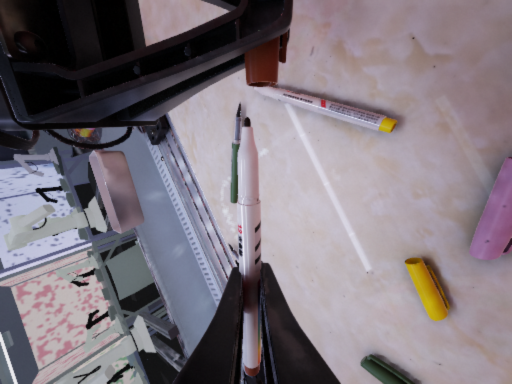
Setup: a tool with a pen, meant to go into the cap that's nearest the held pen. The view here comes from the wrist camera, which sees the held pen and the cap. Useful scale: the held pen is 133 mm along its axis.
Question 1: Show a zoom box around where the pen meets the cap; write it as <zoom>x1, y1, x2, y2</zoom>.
<zoom>180, 30, 340, 190</zoom>
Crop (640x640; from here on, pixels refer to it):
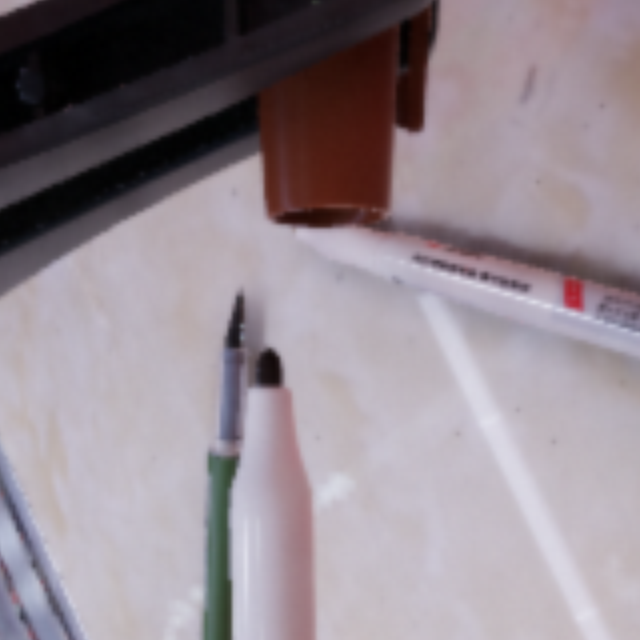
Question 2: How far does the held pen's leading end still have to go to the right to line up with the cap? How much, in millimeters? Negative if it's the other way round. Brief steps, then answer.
Leading end at (269,348), cap at (328,217)
Gap along the axis ≈ 10.3 mm
Pushed straight in, it lands at (264,222)
Its miss has a component of 63.6 px to the left
Scale that way ≈ 11.54 px/mm
Offset = 63.6 / 11.54 = 5.5 mm
So: 5.5
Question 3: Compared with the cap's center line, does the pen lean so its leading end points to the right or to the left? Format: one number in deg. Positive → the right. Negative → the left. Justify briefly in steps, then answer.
Leading end at (269,348)
20 mm back along its center line: (273,563)
If it were straight, that would be at (276,561)
The difference has a component of 2.9 px to the left
At about 10.05 px/mm, that's 2.9 / 10.05 = 0.3 mm
Its tail end leans asin(0.3 / 20) = 1° that way, so its leading end points to the right
So: 1
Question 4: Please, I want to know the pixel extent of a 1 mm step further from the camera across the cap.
2.1
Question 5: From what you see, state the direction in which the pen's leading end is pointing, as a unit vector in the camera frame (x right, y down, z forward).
[-0.01, -0.95, -0.30]
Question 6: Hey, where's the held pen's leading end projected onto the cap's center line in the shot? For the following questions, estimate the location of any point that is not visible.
(329,346)
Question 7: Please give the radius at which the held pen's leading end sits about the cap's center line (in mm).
5.7
